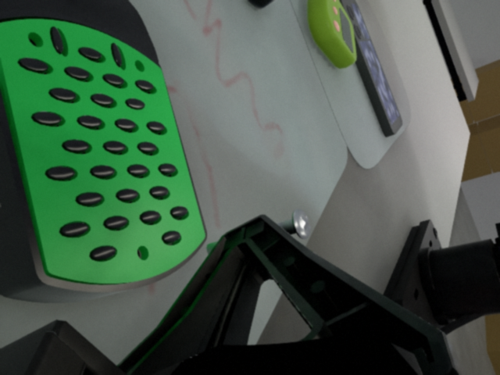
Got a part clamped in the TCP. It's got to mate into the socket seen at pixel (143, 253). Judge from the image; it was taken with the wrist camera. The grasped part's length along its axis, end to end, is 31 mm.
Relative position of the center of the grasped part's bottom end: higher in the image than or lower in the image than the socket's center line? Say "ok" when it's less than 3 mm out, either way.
Lower
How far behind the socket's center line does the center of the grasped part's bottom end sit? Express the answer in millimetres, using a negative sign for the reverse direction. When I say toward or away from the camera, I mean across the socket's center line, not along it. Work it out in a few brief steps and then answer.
Leading end at x=210, y=250, socket at x=143, y=253
Gap along the axis ≈ 18.5 mm
Pushed straight in, it lands at x=164, y=263
Its miss has a component of 18.3 px away from the viewer
Scale that way ≈ 2.43 px/mm
Offset = 18.3 / 2.43 = 7.5 mm
Answer: +7.5
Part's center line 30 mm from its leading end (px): x=302, y=223
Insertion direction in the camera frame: [-0.81, 0.29, 0.51]
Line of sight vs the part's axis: 54°
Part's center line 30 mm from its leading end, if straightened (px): x=301, y=224
